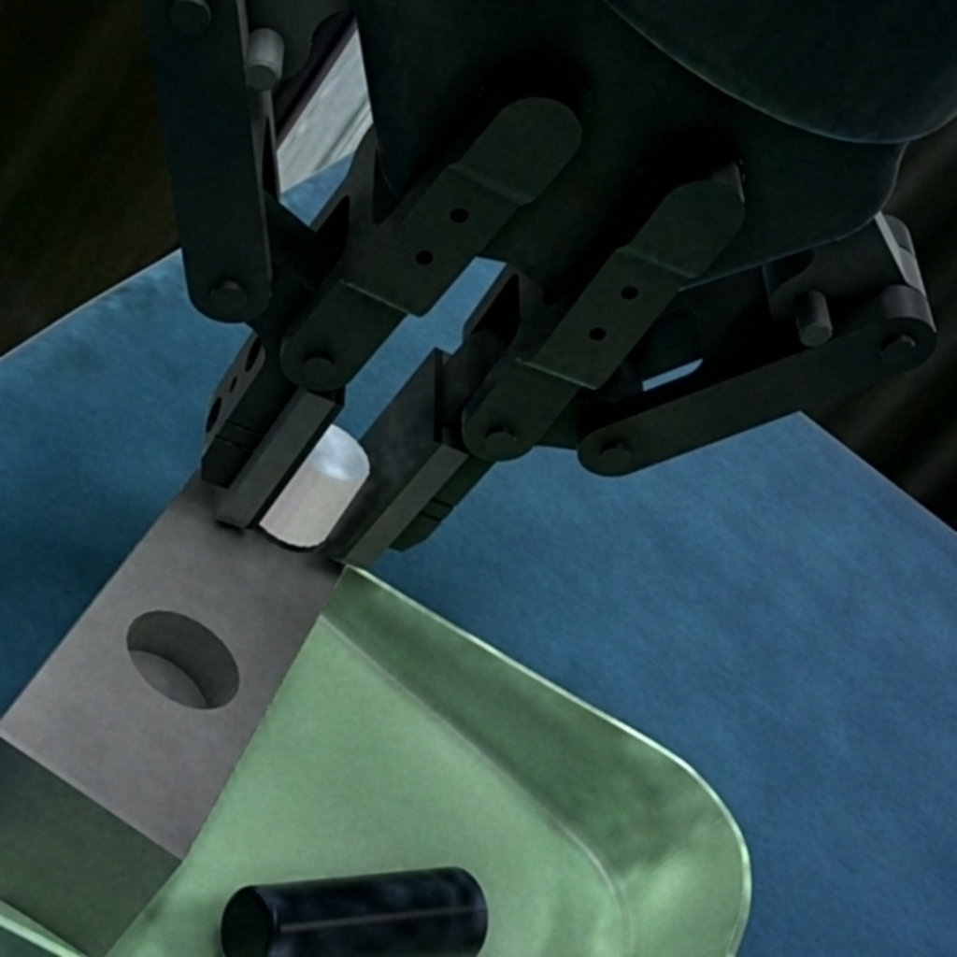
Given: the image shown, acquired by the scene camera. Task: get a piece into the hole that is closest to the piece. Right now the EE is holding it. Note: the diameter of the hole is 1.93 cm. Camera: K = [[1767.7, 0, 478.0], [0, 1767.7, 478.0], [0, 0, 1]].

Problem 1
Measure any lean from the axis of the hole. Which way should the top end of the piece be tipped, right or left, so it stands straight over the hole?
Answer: It should be tipped right.

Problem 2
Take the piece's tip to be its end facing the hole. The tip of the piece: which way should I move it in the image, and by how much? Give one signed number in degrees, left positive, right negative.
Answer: 3.1°

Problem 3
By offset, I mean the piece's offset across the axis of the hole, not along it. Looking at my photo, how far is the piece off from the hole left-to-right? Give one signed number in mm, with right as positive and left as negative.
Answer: +1.2 mm

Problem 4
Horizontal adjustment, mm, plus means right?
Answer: -1.2 mm

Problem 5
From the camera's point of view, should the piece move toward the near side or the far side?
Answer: Toward the far side.

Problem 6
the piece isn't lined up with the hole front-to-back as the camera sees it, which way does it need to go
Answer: back, away from the camera

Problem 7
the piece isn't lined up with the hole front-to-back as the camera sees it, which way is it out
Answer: forward, toward the camera
